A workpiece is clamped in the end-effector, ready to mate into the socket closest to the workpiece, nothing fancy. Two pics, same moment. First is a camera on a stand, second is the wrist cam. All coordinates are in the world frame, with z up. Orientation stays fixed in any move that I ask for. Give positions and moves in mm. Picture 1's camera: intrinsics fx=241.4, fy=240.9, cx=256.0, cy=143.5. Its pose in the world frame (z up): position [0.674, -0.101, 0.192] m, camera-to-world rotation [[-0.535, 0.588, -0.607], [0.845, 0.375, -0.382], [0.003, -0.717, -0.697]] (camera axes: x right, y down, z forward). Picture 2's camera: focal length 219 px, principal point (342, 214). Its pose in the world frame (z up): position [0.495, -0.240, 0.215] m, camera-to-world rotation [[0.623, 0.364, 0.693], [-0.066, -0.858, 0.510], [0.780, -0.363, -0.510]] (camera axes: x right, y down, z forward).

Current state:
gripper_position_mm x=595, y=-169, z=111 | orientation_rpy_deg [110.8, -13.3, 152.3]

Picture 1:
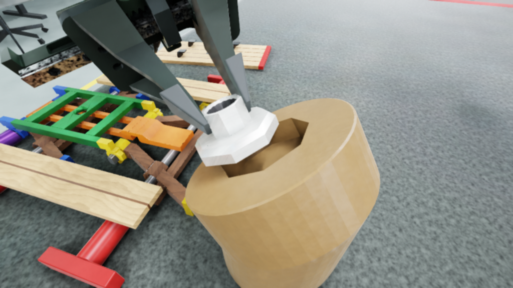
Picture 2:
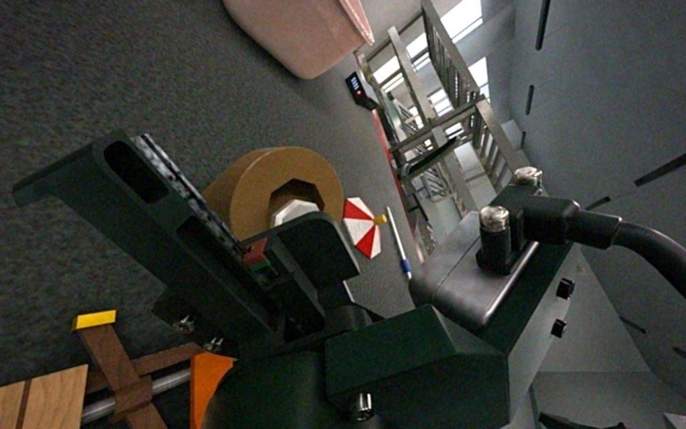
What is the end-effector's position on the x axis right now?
595 mm
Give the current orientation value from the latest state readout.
[110.8, -13.3, 152.3]
